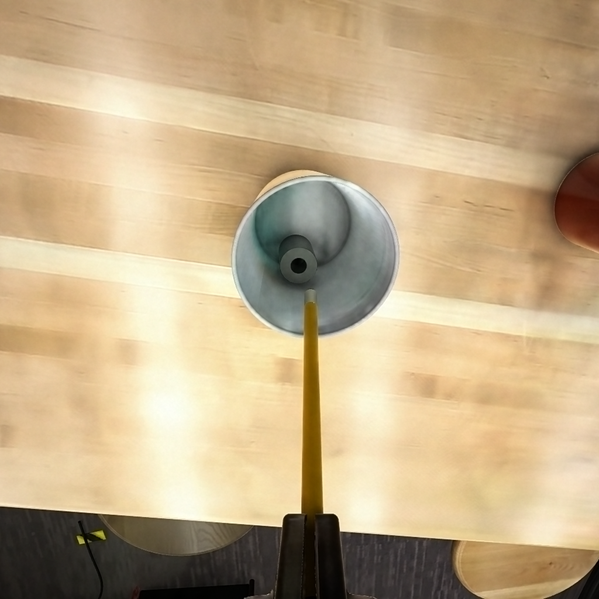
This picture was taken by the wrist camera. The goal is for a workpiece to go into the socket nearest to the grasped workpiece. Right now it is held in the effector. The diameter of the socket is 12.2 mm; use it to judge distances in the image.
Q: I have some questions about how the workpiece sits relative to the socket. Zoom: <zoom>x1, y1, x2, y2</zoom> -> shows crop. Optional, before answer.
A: <zoom>230, 200, 370, 340</zoom>
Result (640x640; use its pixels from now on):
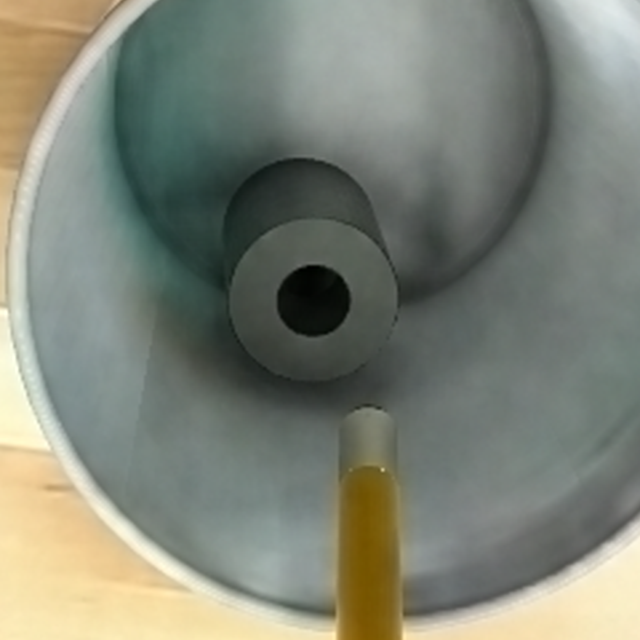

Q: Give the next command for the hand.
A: Swing the workpiece's back end 7 degrees to the right and 11 degrees nearer to the camera, pivoting on its leading end. Move the workpiece 3.7 mm to the left and 8.0 mm further from the camera. Then slide it straight in.
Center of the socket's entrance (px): (313, 301)
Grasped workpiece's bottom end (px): (368, 423)
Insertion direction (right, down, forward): [-0.06, -0.36, 0.93]
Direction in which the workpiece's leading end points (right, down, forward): [0.02, -0.54, 0.84]
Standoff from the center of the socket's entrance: 81.8 mm
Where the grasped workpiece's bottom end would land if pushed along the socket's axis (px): (325, 249)
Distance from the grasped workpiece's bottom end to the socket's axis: 8.8 mm
